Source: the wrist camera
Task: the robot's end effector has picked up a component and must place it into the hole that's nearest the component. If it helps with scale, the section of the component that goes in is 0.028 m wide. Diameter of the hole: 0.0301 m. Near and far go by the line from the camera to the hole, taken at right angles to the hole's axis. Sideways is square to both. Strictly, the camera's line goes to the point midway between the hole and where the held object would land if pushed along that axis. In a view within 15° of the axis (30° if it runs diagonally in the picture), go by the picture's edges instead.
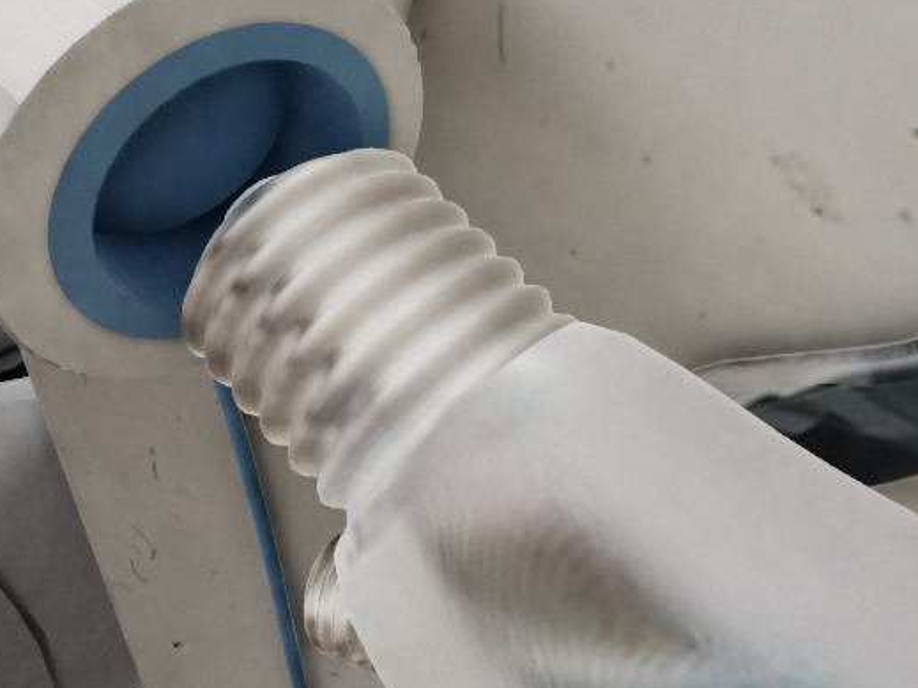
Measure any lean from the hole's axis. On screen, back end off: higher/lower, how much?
Lower, 3°
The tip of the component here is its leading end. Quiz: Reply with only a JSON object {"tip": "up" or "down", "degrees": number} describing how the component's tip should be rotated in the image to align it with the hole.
{"tip": "down", "degrees": 3}
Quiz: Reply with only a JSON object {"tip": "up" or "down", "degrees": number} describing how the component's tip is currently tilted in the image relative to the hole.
{"tip": "up", "degrees": 3}
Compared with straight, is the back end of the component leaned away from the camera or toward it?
Away from the camera
